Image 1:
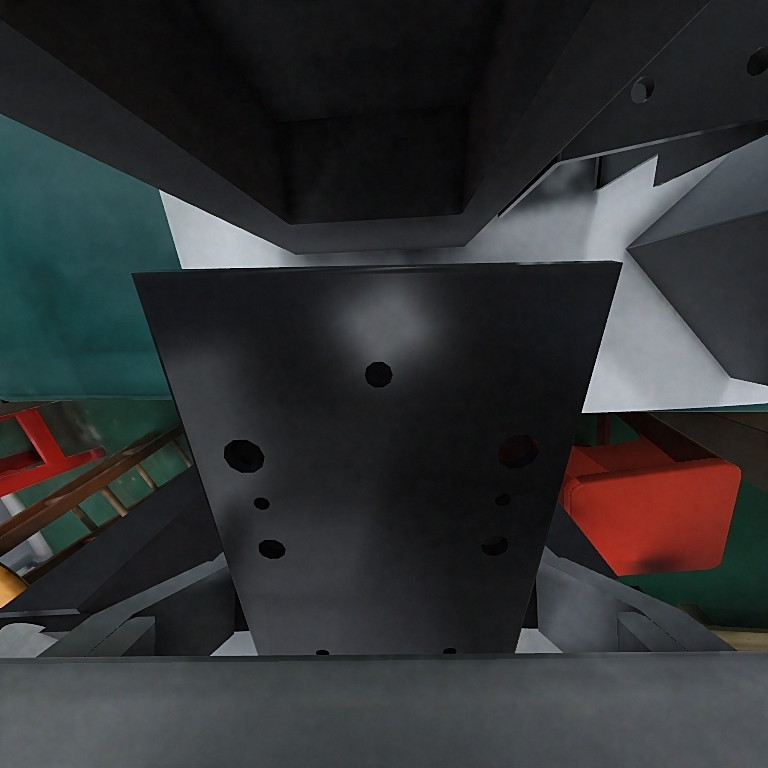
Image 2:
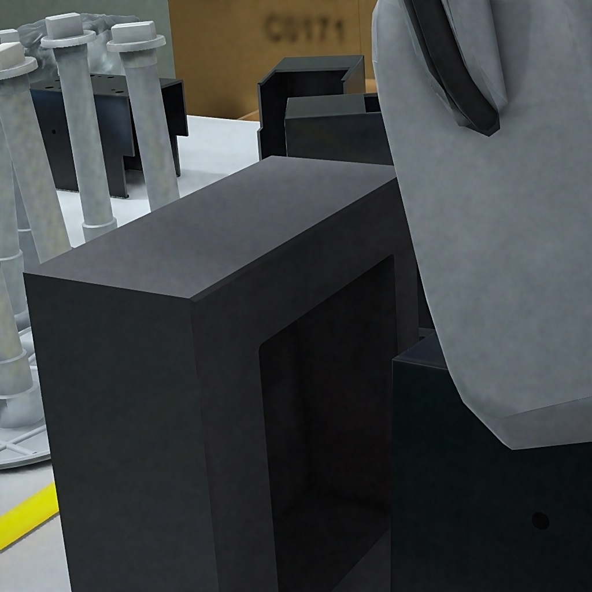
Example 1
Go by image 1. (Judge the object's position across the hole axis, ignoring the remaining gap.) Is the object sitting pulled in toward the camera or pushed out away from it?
Pushed out away from the camera, 2 mm.
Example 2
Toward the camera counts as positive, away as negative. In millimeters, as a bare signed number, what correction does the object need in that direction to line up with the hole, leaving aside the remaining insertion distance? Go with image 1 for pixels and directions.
2
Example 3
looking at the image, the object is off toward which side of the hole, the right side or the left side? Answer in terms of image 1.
the right side
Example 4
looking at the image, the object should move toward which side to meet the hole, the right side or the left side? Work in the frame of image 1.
the left side
